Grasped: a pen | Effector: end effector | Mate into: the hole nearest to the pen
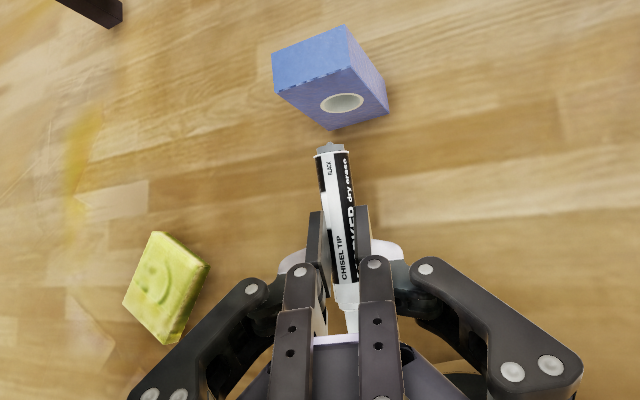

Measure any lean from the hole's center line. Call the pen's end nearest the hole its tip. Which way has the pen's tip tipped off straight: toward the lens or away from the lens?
Toward the lens, by 10°.
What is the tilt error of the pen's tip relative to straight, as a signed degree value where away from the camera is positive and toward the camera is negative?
-10°
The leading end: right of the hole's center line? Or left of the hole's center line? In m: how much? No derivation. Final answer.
0.0088 m left
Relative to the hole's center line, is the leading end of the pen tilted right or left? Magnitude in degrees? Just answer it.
1 deg left
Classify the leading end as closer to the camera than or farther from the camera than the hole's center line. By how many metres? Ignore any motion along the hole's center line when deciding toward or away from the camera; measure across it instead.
0.0040 m closer
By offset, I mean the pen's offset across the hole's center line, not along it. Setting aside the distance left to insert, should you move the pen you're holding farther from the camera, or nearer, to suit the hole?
Farther
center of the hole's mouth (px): (341, 103)
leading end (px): (329, 141)
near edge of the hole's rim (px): (341, 95)
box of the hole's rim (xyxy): [323, 94, 360, 111]
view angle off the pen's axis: 80 deg
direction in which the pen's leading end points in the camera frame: [-0.14, -0.99, 0.03]
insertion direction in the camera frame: [-0.11, -0.97, 0.21]
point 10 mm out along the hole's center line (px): (344, 121)
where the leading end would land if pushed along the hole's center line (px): (324, 102)
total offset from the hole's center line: 0.0097 m
